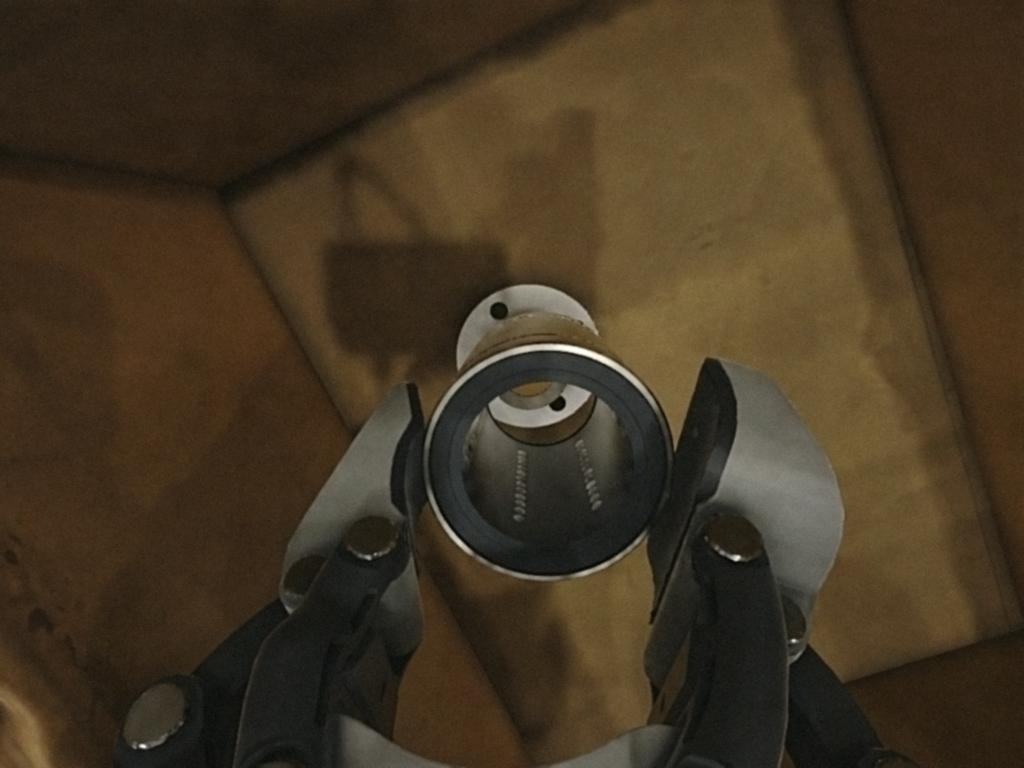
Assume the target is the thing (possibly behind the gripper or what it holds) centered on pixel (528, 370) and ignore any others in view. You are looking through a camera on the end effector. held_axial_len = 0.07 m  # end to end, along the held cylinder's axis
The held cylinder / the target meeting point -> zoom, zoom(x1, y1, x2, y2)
zoom(390, 230, 720, 560)
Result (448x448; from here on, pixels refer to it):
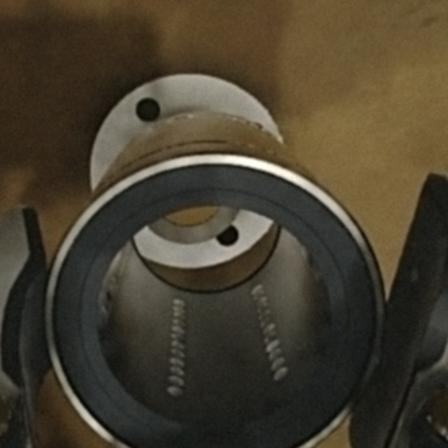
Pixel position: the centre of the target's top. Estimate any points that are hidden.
[187, 190]
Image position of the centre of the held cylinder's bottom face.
[204, 219]
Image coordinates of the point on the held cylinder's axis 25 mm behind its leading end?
[206, 245]
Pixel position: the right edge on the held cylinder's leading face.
[312, 219]
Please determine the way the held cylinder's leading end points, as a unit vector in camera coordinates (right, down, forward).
[0.03, -0.21, 0.98]
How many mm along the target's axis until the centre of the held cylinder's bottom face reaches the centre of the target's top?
Hard to tell from nearly end-on: about 0 to 19 mm. A side view would help.
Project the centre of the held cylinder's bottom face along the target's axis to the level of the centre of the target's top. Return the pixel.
[204, 207]
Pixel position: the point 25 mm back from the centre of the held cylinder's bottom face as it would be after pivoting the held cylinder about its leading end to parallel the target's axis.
[205, 251]
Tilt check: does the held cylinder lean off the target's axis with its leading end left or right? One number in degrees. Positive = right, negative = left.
-1
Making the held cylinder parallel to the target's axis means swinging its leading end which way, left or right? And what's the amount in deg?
1° right
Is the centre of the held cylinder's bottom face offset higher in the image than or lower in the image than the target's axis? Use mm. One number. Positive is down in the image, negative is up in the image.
4
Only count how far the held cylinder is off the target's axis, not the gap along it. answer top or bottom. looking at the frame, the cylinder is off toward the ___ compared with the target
bottom
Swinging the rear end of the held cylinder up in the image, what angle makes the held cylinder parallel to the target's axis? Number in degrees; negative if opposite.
-3
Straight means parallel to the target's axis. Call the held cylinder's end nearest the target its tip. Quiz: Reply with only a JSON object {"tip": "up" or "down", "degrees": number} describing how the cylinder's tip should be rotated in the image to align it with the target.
{"tip": "up", "degrees": 3}
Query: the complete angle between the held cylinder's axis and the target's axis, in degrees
3
